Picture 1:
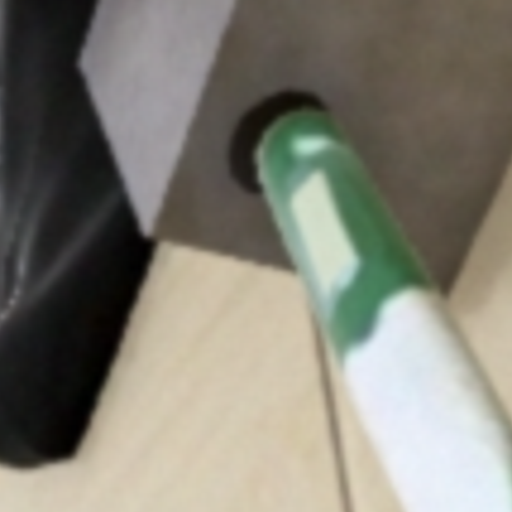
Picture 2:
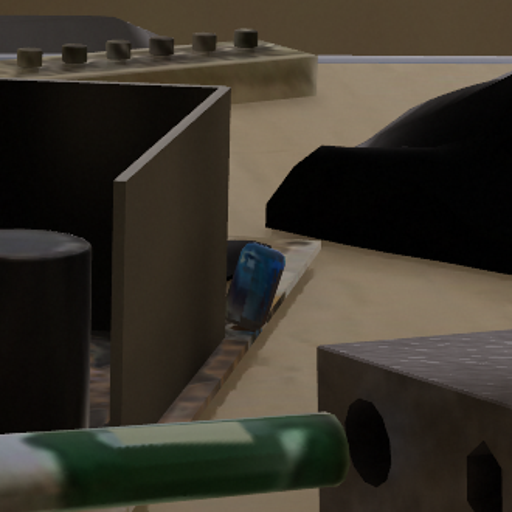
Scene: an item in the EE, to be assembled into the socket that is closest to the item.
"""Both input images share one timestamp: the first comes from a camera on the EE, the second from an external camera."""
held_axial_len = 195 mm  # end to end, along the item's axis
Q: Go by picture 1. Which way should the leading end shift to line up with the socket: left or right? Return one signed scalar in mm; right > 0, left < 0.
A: -1.5
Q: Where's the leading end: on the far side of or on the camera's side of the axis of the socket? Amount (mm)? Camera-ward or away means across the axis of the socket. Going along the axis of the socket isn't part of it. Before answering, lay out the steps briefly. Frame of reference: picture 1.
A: Picture 1: leading end at [299, 152], socket at [280, 143]
Picture 2: leading end at [332, 448], socket at [367, 442]
Let g be the gap along the axis, d the offset away from picture 1's camera, and s the offset to the right in picture 1
s ≈ 1.5 mm
In picture 1 it looks 1.7 mm out along the axis: 0.52 g + 0.85 d - 0.01 s = 1.7
In picture 2 it looks 4.5 mm out along the axis: 0.91 g + 0.35 d - 0.22 s = 4.5
Solving: g = 5.9 mm, d = -1.6 mm
So: camera's side, 1.6 mm
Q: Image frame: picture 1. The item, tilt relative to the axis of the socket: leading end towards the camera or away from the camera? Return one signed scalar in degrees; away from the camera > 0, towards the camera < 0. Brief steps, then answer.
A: If it were straight, the item would be seen about 32° from end-on
It's seen about 30° from end-on
Its rear end leans 32 - 30 = 2° towards the camera, so its leading end points away from the camera
So: +2
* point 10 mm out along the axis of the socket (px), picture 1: [302, 190]
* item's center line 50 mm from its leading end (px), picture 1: [432, 410]
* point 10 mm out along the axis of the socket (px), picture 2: [295, 449]
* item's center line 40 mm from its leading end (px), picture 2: [30, 474]
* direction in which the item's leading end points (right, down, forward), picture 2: [0.88, -0.04, 0.47]
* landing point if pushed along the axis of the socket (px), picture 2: [375, 444]
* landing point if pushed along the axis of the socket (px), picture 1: [286, 125]
